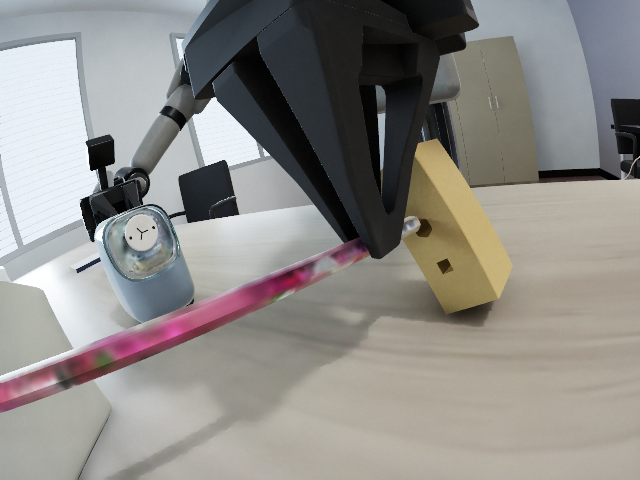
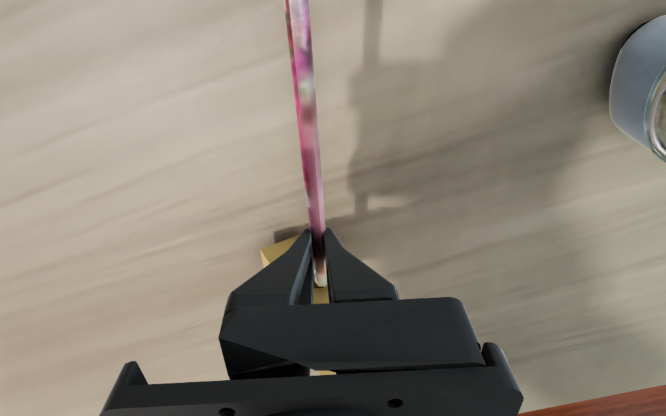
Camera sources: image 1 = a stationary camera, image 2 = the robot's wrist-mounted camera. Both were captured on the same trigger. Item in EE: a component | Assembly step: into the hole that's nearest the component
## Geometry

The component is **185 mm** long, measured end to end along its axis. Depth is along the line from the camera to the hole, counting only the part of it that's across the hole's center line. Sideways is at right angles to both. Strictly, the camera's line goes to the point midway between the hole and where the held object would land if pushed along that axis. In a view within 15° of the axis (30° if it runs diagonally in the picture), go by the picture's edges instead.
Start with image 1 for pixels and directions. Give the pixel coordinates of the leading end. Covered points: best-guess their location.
(414, 223)
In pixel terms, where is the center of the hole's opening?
(422, 227)
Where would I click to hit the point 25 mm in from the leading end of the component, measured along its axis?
(382, 238)
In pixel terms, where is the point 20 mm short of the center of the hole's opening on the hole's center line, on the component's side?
(400, 245)
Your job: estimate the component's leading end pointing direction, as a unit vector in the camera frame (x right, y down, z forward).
[0.73, -0.27, 0.63]
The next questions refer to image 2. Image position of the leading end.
(322, 282)
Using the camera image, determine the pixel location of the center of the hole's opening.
(318, 282)
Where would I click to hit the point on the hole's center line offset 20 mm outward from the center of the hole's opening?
(315, 254)
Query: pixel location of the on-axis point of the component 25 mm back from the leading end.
(319, 250)
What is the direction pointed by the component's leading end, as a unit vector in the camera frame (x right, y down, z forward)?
[0.04, 0.76, 0.65]
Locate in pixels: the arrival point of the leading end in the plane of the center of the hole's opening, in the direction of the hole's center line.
(322, 286)
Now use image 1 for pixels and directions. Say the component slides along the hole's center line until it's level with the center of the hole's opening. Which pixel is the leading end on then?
(417, 221)
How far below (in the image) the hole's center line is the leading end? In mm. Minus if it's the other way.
-4
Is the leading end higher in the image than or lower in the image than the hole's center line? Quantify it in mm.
4 mm higher
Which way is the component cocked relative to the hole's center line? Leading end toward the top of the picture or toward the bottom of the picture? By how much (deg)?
6 deg down
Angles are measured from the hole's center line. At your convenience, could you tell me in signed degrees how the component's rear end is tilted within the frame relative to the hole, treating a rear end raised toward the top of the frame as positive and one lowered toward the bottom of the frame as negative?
+6°
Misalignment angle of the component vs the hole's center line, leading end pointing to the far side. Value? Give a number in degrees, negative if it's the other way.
4
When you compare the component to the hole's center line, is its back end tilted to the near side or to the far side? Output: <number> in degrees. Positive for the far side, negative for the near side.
-4
